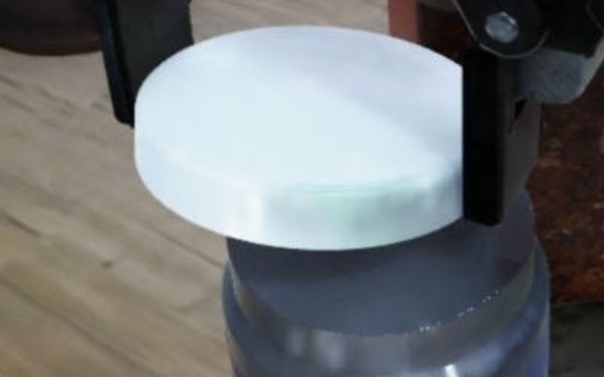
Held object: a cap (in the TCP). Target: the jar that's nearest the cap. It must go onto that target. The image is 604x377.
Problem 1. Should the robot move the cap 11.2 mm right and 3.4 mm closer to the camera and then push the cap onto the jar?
No. Tilt the cap's top 6° left and 11° closer to the camera, pivoting on its leading end. Then make that move, and slide it straight on.

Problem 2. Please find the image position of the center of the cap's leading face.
(312, 153)

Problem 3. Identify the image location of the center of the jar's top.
(378, 219)

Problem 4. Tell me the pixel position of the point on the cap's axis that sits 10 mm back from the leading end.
(315, 105)

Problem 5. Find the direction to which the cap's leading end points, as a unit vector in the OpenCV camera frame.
[0.00, 0.86, 0.51]

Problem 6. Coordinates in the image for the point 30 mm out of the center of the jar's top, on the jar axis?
(371, 94)

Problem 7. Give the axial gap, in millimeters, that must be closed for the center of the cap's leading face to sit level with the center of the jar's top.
14.4 mm

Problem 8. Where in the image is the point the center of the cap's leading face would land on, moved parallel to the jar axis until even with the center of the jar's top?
(318, 211)
